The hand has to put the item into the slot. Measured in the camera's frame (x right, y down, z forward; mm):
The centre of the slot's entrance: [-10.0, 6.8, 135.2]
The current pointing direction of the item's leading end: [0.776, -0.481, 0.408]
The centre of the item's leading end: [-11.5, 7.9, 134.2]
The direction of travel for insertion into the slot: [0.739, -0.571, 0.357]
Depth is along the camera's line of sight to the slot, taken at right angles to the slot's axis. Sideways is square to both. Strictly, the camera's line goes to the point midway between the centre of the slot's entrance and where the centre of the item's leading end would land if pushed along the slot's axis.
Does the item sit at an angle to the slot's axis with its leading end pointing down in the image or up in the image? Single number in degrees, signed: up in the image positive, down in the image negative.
-5
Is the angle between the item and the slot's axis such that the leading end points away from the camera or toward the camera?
Away
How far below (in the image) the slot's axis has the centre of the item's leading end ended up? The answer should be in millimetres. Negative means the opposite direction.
0.0
